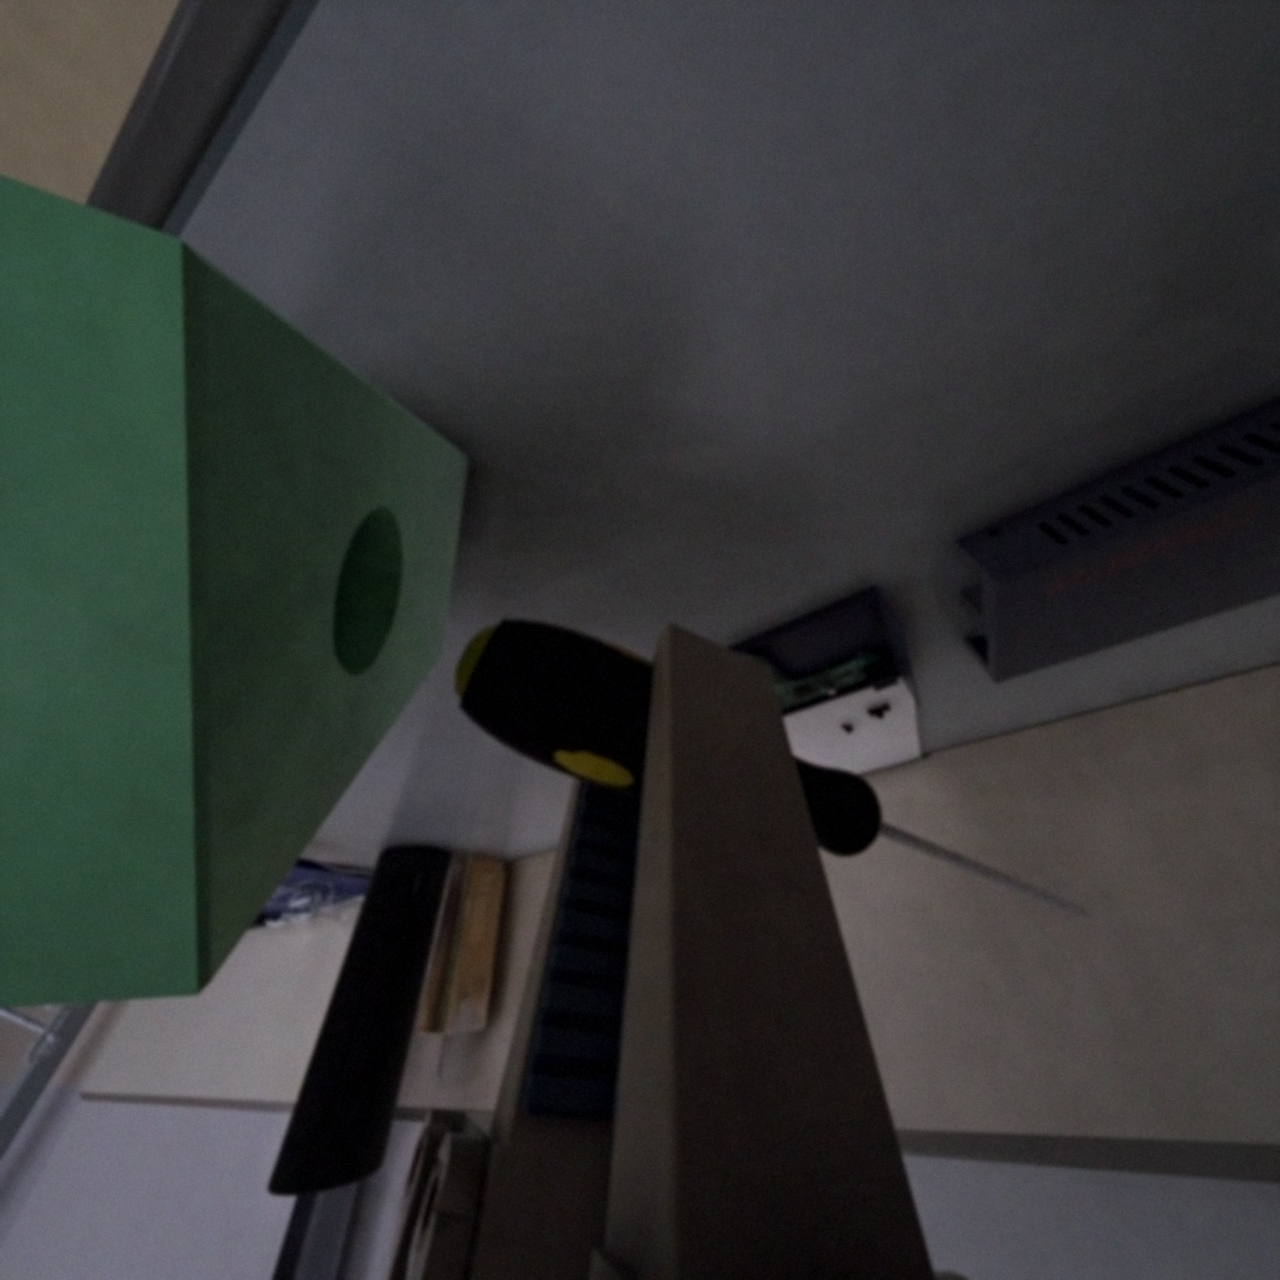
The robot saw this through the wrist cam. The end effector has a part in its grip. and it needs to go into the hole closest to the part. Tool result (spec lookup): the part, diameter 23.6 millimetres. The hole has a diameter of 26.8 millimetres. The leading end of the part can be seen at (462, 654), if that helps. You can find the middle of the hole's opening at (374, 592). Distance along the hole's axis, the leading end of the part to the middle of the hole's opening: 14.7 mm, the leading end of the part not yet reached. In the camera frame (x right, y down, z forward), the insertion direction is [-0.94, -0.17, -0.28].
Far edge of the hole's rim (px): (398, 600)
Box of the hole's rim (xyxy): [332, 505, 402, 675]
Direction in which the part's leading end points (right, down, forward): [-0.88, -0.42, -0.22]
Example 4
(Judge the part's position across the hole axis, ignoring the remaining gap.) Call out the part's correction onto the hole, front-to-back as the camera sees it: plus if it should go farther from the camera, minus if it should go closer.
+2.5 mm
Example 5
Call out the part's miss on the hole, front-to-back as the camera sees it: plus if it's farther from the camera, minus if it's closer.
-2.5 mm
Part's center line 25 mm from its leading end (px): (601, 712)
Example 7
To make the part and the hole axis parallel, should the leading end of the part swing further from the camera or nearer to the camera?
Nearer
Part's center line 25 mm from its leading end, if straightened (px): (610, 676)
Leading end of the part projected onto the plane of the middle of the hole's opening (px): (358, 638)
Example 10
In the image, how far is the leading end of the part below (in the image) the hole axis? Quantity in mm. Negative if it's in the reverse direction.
+7.3
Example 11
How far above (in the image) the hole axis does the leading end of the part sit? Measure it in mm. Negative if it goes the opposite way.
-7.3
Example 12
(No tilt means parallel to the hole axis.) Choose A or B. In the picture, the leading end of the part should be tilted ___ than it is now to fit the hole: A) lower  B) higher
A
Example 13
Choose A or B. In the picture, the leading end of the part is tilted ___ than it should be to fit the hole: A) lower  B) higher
B
